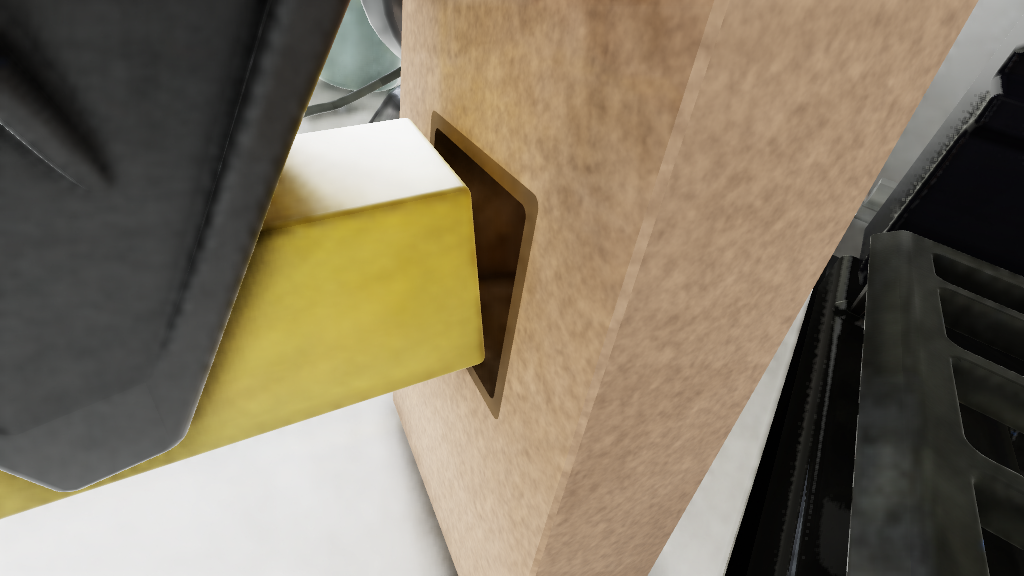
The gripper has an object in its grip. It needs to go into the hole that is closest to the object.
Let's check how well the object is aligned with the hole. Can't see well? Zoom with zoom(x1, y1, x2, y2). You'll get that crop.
zoom(70, 36, 610, 576)
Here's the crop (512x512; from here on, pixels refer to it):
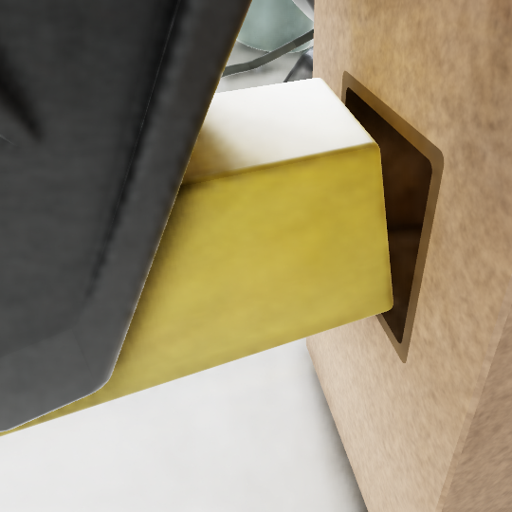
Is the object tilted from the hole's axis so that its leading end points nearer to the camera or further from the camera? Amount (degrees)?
8 deg nearer
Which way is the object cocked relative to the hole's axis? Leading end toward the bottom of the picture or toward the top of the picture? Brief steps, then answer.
Leading end at [358, 189]
20 mm back along its center line: [221, 221]
If it were straight, that would be at [216, 201]
The difference has a component of 20.6 px toward the bottom of the picture
At about 7.38 px/mm, that's 20.6 / 7.38 = 2.8 mm
Its tail end leans asin(2.8 / 20) = 8° that way, so its leading end points toward the top of the picture
So: Up
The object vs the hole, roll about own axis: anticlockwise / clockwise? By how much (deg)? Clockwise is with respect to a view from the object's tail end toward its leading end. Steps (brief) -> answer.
Across its leading end, its midline runs from [347, 103] to [366, 257]
Matched to the hole, that would run from [348, 103] to [366, 257]
So it's rolled about 0°
So: 0 deg
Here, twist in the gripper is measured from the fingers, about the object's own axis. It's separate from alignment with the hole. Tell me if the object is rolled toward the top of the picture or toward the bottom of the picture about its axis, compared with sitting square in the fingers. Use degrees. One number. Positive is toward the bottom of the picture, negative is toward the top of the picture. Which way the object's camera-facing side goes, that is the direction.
0
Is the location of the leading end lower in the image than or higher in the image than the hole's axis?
Higher
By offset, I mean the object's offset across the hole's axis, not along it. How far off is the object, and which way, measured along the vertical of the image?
3.5 mm toward the top
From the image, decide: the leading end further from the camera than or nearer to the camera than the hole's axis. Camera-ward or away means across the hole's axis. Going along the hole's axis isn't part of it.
Nearer
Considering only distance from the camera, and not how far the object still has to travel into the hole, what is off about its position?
It is too close to the camera
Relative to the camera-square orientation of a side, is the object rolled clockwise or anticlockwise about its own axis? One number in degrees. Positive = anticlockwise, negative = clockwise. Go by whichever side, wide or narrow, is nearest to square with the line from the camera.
-31
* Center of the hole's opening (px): [372, 210]
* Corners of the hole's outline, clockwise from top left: [346, 85], [433, 164], [400, 347], [336, 237]
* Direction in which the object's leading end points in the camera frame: [0.92, -0.26, 0.30]
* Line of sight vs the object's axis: 78 deg
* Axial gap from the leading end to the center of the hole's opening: 3.0 mm
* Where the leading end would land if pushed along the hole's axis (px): [377, 187]
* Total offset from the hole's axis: 4.6 mm
